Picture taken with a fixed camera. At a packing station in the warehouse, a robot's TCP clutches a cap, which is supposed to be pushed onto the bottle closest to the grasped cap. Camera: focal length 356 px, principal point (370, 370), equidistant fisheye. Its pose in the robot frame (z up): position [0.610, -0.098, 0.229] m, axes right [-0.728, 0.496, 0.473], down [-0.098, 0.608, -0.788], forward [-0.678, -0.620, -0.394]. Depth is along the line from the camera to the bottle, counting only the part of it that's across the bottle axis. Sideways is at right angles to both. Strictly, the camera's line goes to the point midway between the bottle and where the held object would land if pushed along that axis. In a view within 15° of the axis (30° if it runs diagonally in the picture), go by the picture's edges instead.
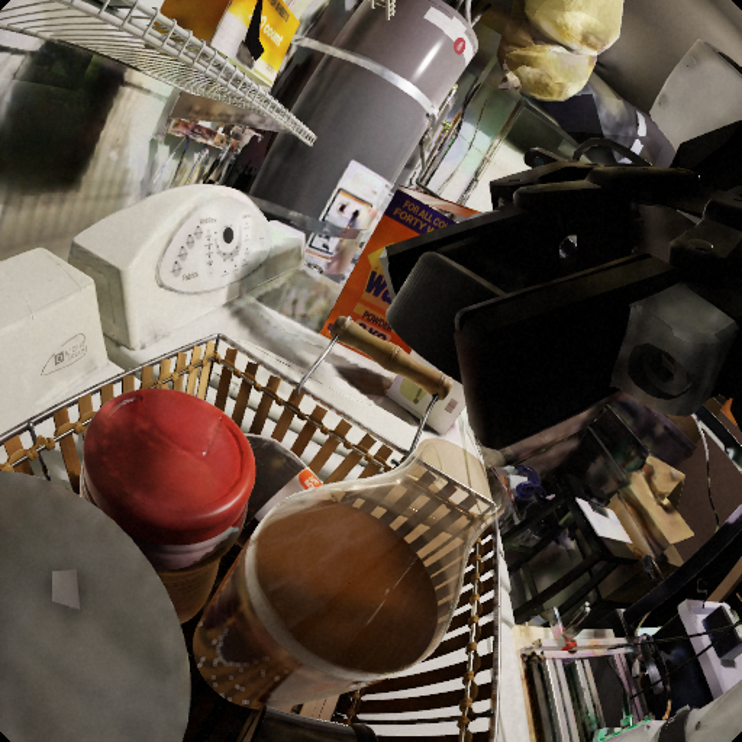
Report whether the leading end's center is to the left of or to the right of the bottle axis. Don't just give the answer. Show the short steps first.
Leading end at (455, 353), bottle at (463, 476)
Gap along the axis ≈ 25.1 mm
Pushed straight on, it lands at (389, 447)
Its miss has a component of 75.2 px left
Scale that way ≈ 4.41 px/mm
Offset = 75.2 / 4.41 = 17.1 mm
So: Left
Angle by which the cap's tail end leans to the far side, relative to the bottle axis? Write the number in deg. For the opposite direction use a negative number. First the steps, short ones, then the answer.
If it were straight, the cap would be seen about 77° from end-on
It's seen about 76° from end-on
Its tail end leans 77 - 76 = 1° to the near side, so its leading end points to the far side
So: -1
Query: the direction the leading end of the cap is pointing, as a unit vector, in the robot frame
[-0.02, 0.01, -1.00]
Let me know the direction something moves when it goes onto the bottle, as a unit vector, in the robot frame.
[0.00, 0.00, -1.00]
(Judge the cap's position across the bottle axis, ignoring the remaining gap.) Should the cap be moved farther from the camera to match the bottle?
Yes
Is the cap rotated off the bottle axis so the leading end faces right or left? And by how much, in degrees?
Right, 1 deg
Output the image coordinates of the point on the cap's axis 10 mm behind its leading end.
(484, 308)
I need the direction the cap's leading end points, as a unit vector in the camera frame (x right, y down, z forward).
[-0.45, 0.79, 0.40]
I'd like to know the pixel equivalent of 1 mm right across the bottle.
4.1
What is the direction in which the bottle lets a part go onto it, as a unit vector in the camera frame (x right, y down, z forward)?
[-0.47, 0.79, 0.39]
